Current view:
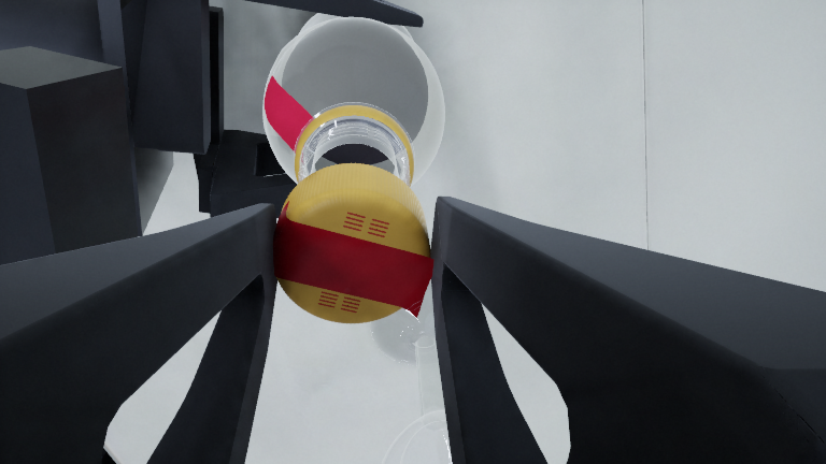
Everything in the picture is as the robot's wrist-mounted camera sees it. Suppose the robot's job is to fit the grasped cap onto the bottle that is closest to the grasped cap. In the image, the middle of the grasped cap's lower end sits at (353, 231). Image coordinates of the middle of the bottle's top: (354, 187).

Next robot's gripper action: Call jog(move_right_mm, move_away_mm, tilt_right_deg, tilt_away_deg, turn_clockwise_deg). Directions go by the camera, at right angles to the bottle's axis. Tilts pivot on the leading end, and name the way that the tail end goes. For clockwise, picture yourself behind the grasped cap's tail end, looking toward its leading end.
jog(-0.1, -0.4, 0, 0, 0)
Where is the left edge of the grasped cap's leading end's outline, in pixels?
(279, 228)
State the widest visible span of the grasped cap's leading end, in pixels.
146 px
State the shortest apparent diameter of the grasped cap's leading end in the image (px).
127 px
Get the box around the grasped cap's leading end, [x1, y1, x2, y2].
[279, 163, 425, 290]
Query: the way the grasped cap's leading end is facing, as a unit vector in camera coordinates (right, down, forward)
[-0.08, -0.48, 0.87]
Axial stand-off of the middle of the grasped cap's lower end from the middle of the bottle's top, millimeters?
21.0 mm
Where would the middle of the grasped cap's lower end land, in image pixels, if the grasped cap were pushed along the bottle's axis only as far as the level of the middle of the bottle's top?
(355, 188)
